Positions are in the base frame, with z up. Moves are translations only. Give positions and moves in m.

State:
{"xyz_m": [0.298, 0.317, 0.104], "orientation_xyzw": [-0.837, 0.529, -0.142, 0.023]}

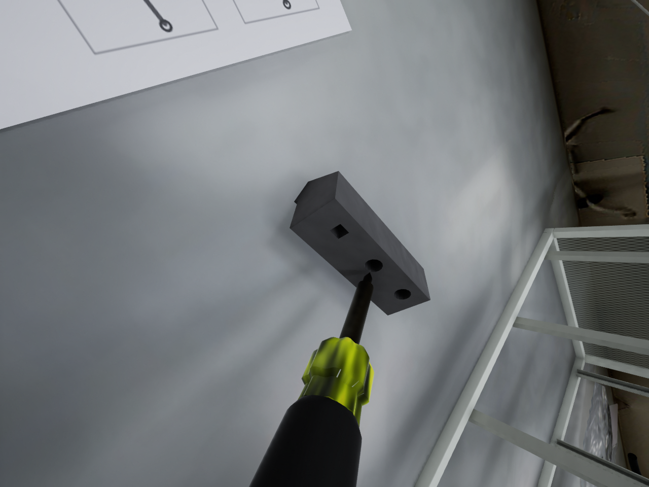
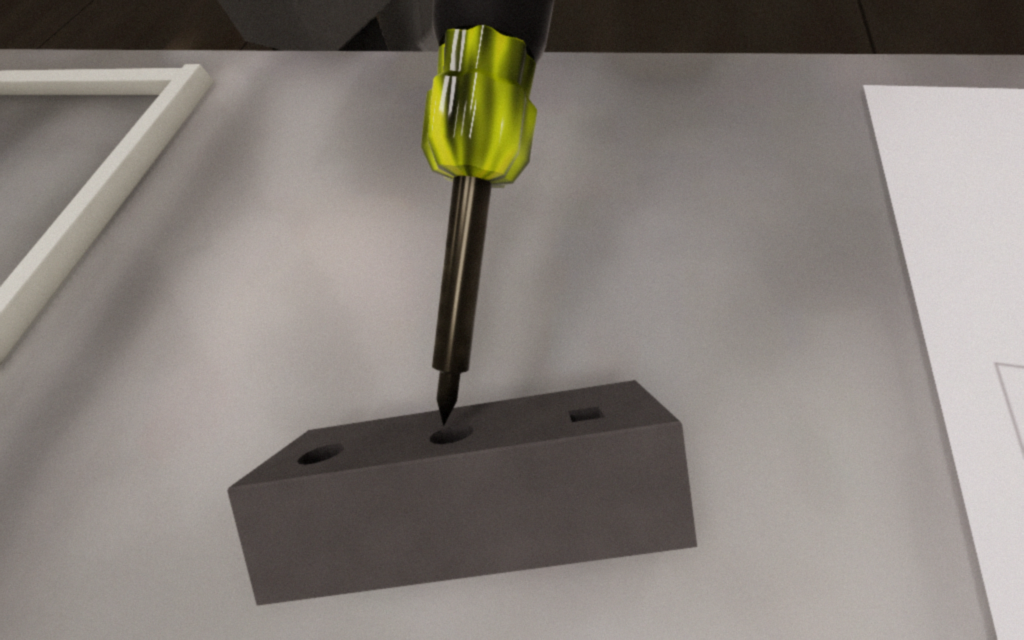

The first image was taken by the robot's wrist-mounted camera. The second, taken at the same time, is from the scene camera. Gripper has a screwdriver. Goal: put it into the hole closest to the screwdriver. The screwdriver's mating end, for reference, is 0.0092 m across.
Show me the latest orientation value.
[-0.837, 0.529, -0.142, 0.023]

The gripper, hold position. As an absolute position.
[0.298, 0.317, 0.104]
